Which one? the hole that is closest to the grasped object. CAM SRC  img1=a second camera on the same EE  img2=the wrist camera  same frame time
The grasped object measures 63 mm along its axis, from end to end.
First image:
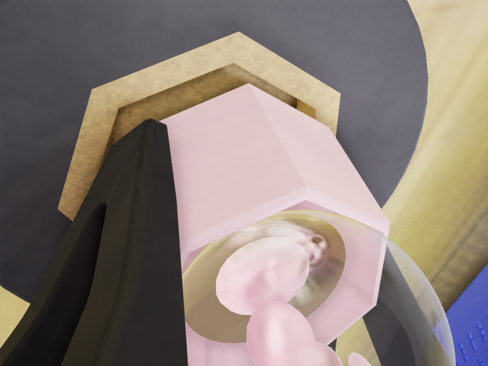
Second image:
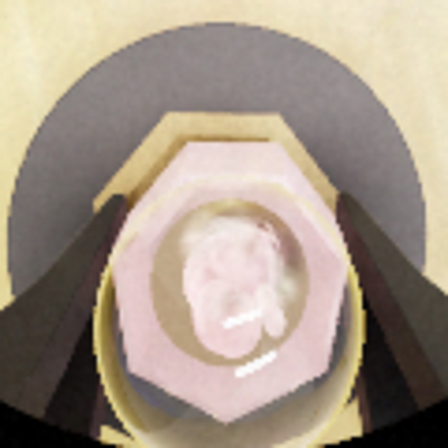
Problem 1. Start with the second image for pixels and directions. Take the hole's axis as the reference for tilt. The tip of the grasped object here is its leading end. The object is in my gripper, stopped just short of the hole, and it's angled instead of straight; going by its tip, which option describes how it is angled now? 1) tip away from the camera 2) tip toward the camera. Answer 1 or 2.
1
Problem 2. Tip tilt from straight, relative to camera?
4° away from the camera.
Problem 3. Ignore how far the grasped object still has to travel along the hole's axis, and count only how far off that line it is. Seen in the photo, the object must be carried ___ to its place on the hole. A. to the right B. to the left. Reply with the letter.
B
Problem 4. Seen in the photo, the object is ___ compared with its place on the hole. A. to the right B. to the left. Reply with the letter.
A
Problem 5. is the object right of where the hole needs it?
yes
